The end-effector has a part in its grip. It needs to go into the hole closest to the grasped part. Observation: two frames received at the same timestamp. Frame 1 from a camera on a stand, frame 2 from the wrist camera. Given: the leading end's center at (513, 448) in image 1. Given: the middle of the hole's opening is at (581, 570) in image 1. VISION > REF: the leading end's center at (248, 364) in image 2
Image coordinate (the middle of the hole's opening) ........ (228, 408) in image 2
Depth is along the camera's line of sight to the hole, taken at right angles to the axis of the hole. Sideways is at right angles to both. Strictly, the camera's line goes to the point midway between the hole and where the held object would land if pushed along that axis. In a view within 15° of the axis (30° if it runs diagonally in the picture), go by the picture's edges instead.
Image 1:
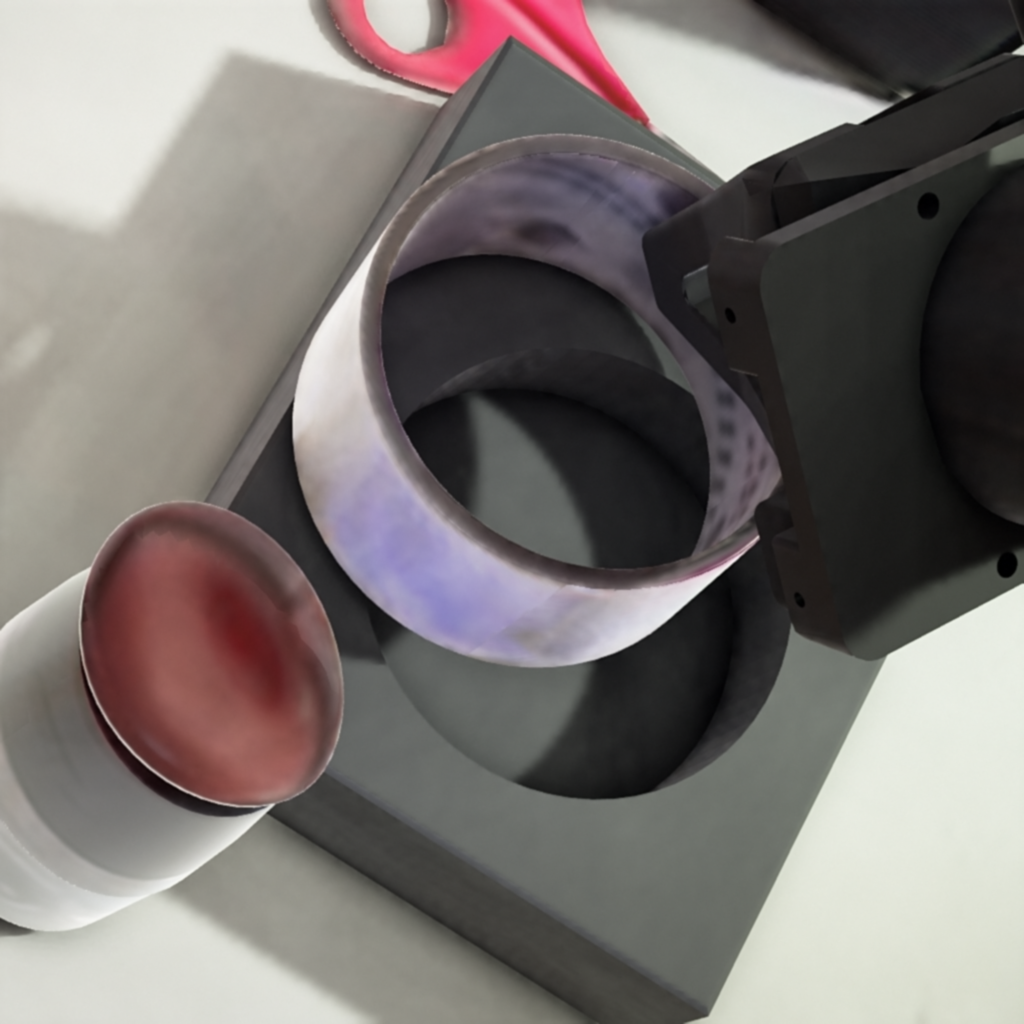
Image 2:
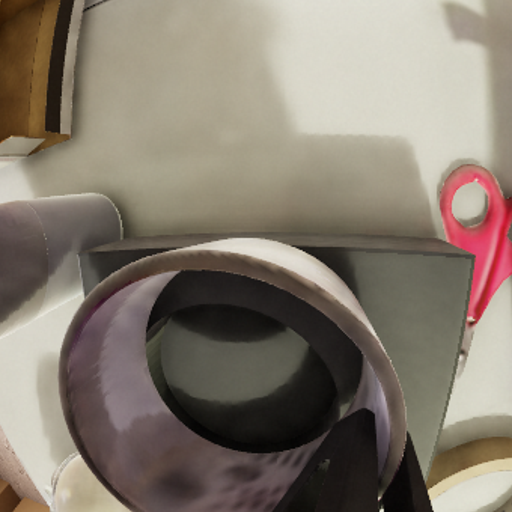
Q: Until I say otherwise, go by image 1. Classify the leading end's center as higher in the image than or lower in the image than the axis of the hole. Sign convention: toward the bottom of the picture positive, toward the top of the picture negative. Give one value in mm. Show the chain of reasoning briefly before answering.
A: Leading end at (513, 448), hole at (581, 570)
Gap along the axis ≈ 4.5 mm
Pushed straight in, it lands at (504, 455)
Its miss has a component of 108.1 px toward the top of the picture
Scale that way ≈ 5.54 px/mm
Offset = 108.1 / 5.54 = 19.5 mm
Final answer: -19.5
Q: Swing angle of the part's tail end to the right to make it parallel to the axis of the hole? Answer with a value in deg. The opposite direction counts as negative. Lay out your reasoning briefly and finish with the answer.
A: Leading end at (513, 448)
30 mm back along its center line: (571, 386)
If it were straight, that would be at (577, 401)
The difference has a component of 6.2 px to the left
At about 5.65 px/mm, that's 6.2 / 5.65 = 1.1 mm
Its tail end leans asin(1.1 / 30) = 2° that way, so its leading end points to the right
Final answer: 2
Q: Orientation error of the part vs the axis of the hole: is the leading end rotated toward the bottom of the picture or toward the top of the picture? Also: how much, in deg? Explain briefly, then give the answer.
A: Leading end at (513, 448)
30 mm back along its center line: (571, 386)
If it were straight, that would be at (577, 401)
The difference has a component of 15.0 px toward the top of the picture
At about 5.78 px/mm, that's 15.0 / 5.78 = 2.6 mm
Its tail end leans asin(2.6 / 30) = 5° that way, so its leading end points toward the bottom of the picture
Final answer: down, 5°
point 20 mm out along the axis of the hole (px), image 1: (625, 543)
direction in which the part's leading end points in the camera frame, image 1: [-0.32, 0.33, 0.89]
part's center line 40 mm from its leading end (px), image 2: (218, 439)
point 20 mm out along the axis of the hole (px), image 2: (213, 444)
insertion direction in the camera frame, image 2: [0.05, -0.35, 0.94]
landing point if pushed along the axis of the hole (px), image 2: (251, 357)
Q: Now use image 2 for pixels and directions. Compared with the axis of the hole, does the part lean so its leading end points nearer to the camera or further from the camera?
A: further
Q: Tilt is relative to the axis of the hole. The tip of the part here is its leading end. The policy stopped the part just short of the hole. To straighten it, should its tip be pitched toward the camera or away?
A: Its tip should be pitched toward the camera.
